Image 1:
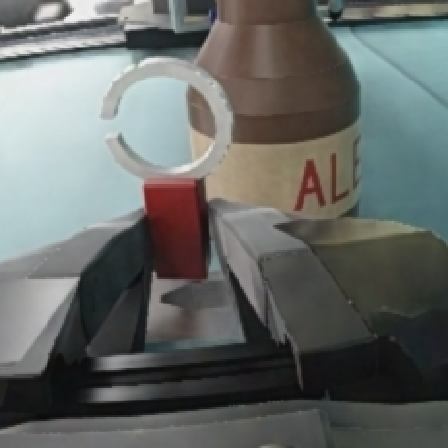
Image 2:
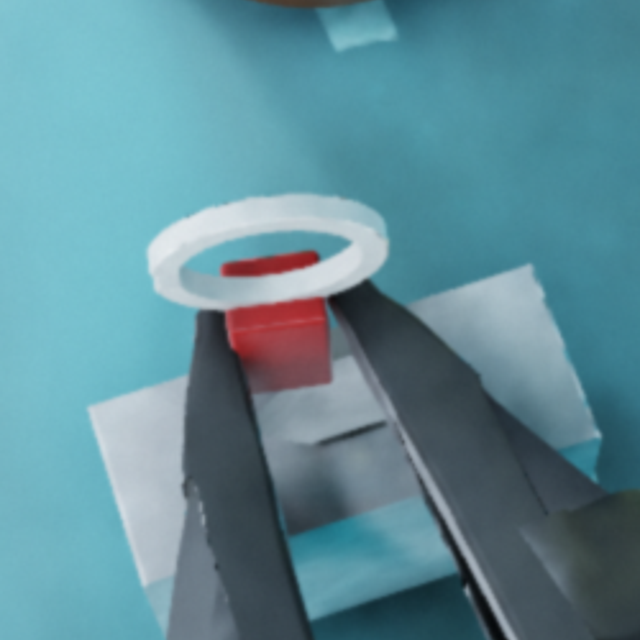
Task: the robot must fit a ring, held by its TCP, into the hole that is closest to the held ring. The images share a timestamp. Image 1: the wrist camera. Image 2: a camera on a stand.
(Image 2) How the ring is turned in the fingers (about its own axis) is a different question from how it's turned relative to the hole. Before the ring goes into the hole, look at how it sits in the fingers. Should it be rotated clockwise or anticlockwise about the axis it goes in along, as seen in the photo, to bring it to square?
It should be rotated anticlockwise.
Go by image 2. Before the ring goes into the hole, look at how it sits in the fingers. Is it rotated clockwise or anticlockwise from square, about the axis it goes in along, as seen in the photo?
It's rotated clockwise from square.
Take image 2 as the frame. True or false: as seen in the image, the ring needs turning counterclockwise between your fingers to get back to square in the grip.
True
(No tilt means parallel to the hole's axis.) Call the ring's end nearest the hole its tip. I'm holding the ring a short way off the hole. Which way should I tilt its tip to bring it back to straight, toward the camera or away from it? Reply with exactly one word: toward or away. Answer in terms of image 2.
toward
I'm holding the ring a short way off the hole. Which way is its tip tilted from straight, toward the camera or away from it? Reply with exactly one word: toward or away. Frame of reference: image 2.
away
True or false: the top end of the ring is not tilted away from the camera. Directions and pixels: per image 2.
True
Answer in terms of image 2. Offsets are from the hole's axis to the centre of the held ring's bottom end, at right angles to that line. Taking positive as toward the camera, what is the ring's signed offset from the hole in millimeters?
-6.3 mm
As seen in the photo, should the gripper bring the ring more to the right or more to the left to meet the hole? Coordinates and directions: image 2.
It should bring it more to the right.
